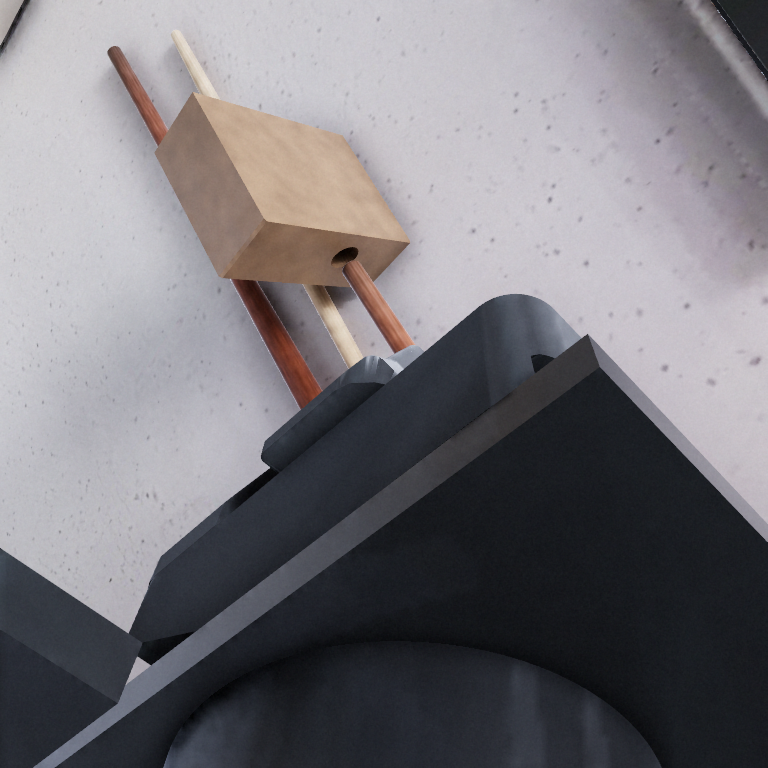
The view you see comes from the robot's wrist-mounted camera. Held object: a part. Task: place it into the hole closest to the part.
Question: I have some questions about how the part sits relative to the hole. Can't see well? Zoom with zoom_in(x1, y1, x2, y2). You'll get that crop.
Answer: zoom_in(290, 220, 450, 380)
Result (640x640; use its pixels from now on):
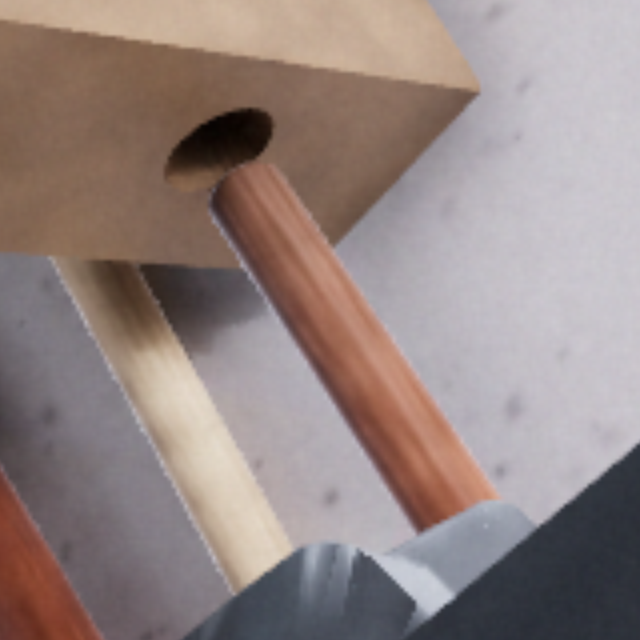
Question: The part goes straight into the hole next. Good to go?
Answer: Not yet. Tilt the part's rear end 2 deg left and 5 deg toward the camera, pivoting on its leading end. Then slide it straight in.
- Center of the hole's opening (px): [219, 150]
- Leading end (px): [236, 180]
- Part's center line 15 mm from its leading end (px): [369, 382]
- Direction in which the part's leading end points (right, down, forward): [-0.52, -0.81, 0.26]
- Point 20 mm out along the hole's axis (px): [378, 416]
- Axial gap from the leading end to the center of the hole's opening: 2 mm
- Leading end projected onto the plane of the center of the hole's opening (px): [218, 148]
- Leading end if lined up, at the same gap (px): [238, 181]
